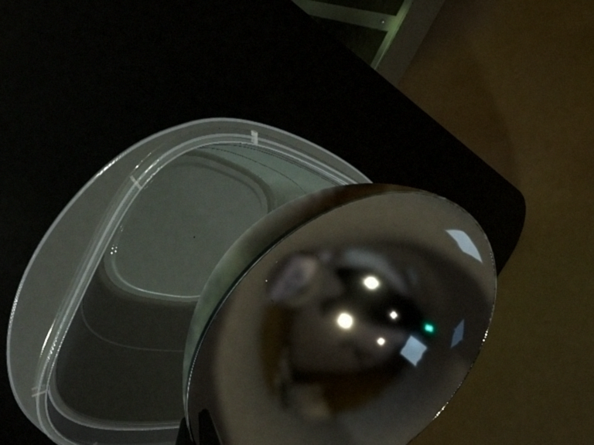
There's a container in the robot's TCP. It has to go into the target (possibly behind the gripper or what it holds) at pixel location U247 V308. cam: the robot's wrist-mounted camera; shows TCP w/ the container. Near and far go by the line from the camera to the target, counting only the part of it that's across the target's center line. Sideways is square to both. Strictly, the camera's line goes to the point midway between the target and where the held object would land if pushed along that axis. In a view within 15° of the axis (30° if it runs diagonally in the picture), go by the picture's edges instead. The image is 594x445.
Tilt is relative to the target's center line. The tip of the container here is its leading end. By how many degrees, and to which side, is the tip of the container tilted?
3° to the right
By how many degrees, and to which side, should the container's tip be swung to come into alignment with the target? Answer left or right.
3 degrees, left
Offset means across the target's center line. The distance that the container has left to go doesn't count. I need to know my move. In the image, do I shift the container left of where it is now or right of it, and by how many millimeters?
Left of it, 26 mm
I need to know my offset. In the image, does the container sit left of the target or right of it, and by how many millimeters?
Right of it, 26 mm
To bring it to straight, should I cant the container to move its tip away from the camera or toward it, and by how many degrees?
Tip toward the camera, 8°
